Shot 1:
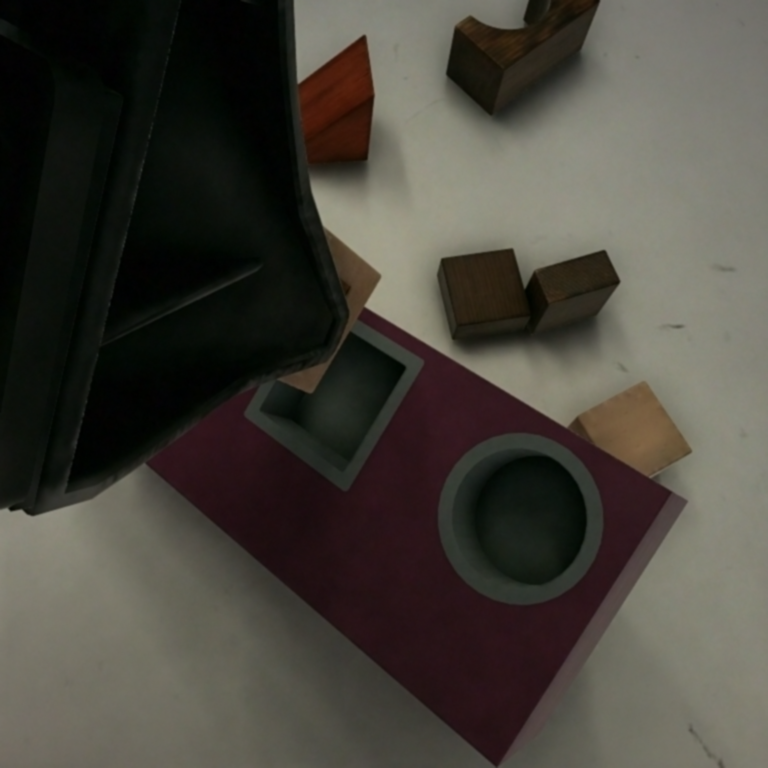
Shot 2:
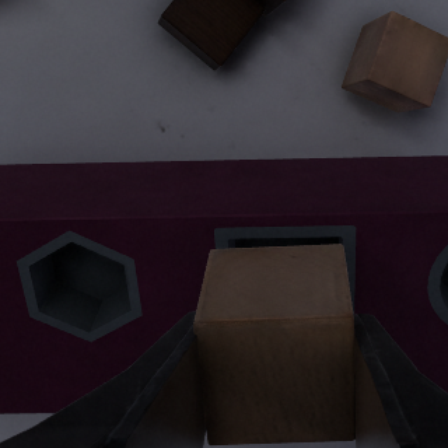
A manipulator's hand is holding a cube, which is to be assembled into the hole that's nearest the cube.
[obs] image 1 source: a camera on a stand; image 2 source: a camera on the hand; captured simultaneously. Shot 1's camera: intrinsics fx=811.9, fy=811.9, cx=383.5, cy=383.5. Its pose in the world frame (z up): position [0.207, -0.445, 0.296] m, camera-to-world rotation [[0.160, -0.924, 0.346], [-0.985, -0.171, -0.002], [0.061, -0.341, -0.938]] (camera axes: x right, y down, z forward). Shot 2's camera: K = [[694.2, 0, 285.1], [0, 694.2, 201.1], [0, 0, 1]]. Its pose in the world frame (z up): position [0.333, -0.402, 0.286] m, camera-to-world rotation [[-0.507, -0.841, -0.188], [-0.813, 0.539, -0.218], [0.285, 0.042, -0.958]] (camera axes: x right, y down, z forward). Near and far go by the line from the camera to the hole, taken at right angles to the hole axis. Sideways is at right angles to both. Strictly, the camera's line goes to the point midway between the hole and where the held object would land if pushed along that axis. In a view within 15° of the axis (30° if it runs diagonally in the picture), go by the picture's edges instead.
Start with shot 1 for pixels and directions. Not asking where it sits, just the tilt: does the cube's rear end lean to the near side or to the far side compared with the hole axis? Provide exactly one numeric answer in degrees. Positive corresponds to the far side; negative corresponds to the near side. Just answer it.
-0.7
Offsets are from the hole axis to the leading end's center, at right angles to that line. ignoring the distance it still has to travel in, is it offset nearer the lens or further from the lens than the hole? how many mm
nearer the lens, 1 mm
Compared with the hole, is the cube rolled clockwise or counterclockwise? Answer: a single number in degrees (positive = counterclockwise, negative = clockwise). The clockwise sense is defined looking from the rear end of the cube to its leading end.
1.3
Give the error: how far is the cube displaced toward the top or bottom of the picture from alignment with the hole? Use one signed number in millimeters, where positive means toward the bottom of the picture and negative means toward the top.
-15 mm
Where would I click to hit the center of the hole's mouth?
(329, 389)
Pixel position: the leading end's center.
(298, 306)
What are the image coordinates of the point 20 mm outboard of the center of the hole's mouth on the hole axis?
(288, 374)
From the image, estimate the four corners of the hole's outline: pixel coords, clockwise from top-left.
(317, 310), (407, 366), (343, 473), (258, 410)
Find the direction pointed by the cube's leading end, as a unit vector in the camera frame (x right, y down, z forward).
[0.40, 0.22, 0.89]
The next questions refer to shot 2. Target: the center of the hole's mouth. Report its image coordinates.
(286, 285)
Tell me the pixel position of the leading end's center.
(279, 301)
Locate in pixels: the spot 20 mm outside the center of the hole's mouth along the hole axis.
(285, 329)
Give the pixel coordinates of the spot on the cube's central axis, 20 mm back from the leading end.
(278, 353)
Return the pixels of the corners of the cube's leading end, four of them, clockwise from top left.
(209, 248), (343, 242), (345, 351), (221, 356)
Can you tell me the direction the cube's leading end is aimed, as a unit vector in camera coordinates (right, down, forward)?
[0.01, -0.41, 0.91]
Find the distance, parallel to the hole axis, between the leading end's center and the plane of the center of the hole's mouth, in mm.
30 mm
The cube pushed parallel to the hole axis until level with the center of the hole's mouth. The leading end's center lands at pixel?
(282, 238)
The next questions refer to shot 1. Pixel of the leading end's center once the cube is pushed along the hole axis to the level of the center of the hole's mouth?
(358, 336)
